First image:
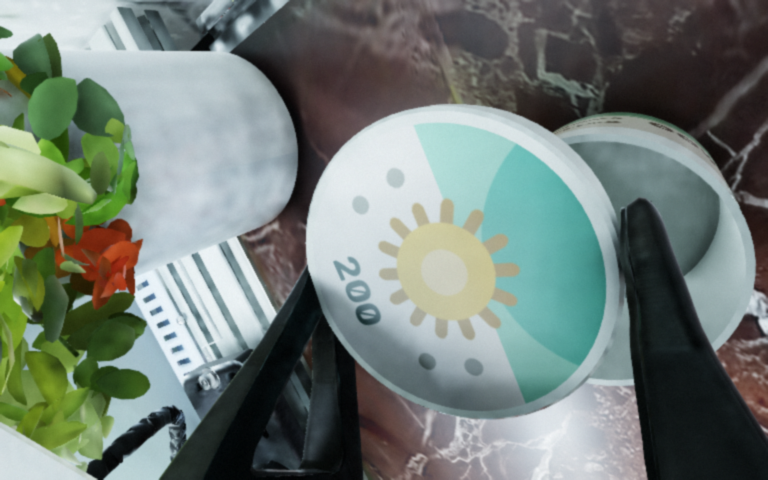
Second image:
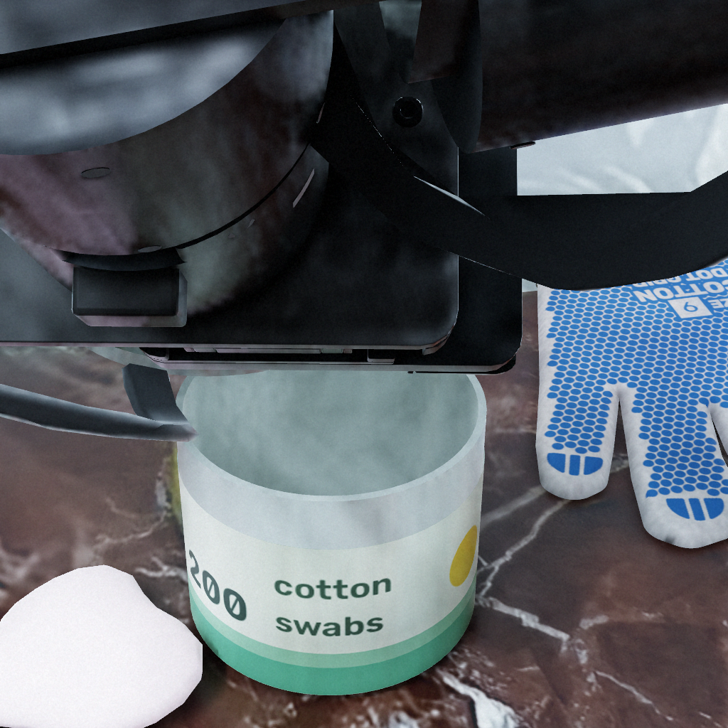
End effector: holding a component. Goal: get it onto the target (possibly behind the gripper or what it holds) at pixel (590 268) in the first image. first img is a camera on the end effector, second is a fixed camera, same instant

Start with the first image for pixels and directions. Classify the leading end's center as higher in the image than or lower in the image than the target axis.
higher
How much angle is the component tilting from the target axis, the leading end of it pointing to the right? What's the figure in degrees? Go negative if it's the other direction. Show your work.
Leading end at (459, 257)
10 mm back along its center line: (447, 270)
If it were straight, that would be at (446, 270)
The difference has a component of 0.5 px to the right
At about 3.73 px/mm, that's 0.5 / 3.73 = 0.1 mm
Its rear end leans asin(0.1 / 10) = 1° that way, so its leading end points to the left
=> -1
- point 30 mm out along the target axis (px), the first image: (575, 312)
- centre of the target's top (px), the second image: (330, 402)
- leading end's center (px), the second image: (218, 284)
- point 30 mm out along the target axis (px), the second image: (329, 298)
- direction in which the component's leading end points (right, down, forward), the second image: [-0.02, 0.83, 0.56]
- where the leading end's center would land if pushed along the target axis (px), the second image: (223, 366)
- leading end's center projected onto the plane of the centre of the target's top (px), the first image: (485, 231)
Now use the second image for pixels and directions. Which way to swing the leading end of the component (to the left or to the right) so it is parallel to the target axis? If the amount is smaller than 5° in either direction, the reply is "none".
none
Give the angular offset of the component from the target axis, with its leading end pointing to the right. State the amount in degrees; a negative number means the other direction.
-1
